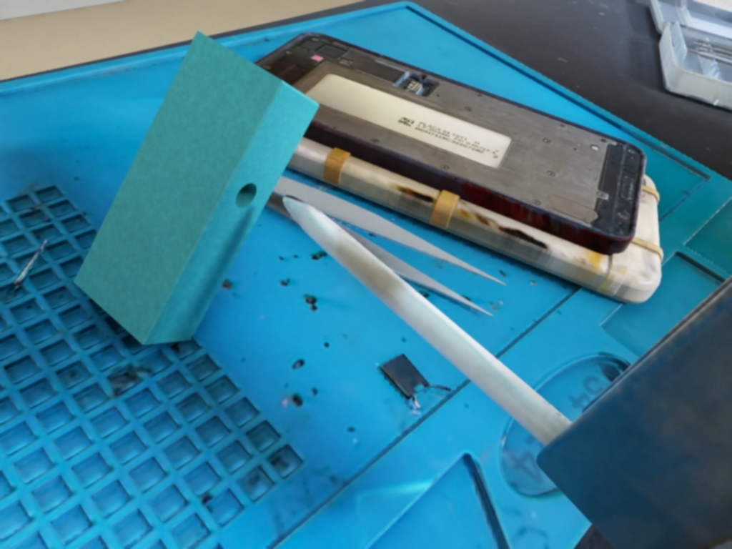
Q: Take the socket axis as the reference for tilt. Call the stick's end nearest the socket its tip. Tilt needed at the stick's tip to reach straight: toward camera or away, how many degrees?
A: Toward, 8°
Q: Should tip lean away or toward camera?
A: toward
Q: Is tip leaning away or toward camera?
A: away
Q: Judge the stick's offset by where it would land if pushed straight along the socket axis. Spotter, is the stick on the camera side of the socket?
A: No
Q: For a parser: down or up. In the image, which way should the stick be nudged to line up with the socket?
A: down
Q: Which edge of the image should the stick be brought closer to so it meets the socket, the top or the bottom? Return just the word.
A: bottom
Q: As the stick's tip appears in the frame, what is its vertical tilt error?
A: Tip tilted up
